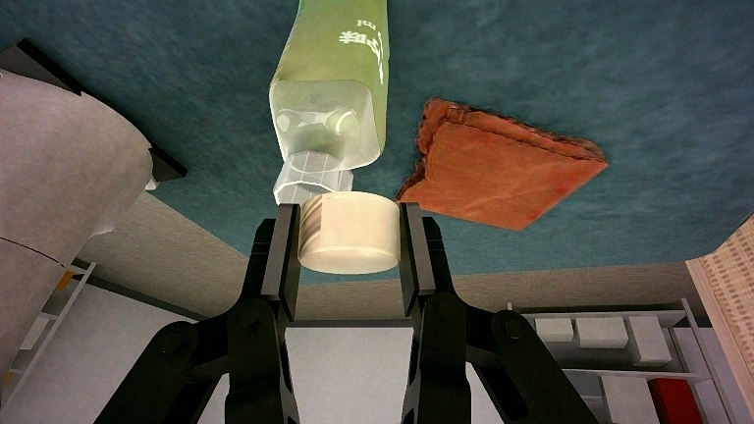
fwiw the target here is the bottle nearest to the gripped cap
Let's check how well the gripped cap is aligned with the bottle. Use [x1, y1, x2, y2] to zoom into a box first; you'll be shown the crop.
[210, 40, 490, 320]
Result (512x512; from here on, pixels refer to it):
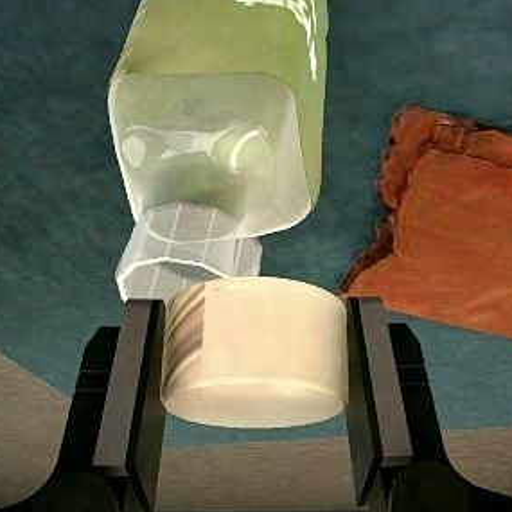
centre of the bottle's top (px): (186, 299)
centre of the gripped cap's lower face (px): (257, 317)
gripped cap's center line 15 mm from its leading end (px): (255, 384)
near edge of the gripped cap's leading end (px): (273, 277)
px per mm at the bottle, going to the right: 4.2

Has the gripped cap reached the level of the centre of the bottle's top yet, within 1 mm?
no
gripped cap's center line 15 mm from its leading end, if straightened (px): (246, 380)
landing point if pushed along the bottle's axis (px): (263, 279)

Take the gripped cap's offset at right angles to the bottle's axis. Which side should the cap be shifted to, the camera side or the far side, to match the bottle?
The far side, 15.2 mm.

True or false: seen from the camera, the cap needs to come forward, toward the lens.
False

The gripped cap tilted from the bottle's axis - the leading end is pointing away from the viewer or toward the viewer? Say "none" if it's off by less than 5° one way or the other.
toward

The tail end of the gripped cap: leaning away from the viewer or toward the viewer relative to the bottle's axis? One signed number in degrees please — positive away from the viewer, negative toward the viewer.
8

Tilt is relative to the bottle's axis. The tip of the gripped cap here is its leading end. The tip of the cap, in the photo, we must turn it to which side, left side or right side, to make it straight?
right

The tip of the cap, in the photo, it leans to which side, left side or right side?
left
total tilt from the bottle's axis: 11°
